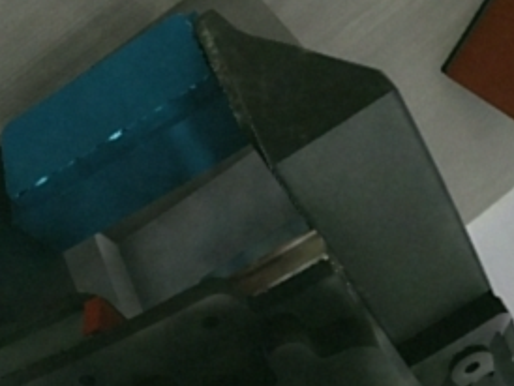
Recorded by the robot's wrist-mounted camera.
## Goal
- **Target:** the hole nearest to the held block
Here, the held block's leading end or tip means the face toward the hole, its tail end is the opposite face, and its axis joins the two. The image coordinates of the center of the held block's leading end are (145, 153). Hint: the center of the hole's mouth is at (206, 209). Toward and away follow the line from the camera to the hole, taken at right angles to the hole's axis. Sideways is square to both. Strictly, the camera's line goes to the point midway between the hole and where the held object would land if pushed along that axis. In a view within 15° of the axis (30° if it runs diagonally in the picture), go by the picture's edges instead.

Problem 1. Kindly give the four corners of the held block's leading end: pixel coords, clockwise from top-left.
(45, 169), (228, 53), (270, 132), (59, 255)
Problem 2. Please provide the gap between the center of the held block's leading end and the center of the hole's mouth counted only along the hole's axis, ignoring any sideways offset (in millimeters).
19.0
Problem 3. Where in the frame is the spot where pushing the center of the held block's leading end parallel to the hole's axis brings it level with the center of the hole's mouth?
(178, 184)
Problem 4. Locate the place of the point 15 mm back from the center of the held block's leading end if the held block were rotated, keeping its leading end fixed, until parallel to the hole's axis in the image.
(116, 125)
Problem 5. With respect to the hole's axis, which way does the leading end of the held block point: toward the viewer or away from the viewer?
Toward
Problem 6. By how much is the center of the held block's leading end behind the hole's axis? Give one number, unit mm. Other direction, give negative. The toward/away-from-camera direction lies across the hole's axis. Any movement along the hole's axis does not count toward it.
+13.2
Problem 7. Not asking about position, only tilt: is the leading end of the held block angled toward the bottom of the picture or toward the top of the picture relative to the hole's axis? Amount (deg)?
0 deg
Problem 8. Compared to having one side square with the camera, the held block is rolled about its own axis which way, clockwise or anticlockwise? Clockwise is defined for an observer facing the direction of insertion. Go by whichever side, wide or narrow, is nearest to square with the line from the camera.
Clockwise
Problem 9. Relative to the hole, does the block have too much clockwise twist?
Yes.
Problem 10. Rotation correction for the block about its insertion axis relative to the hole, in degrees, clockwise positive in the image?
-6
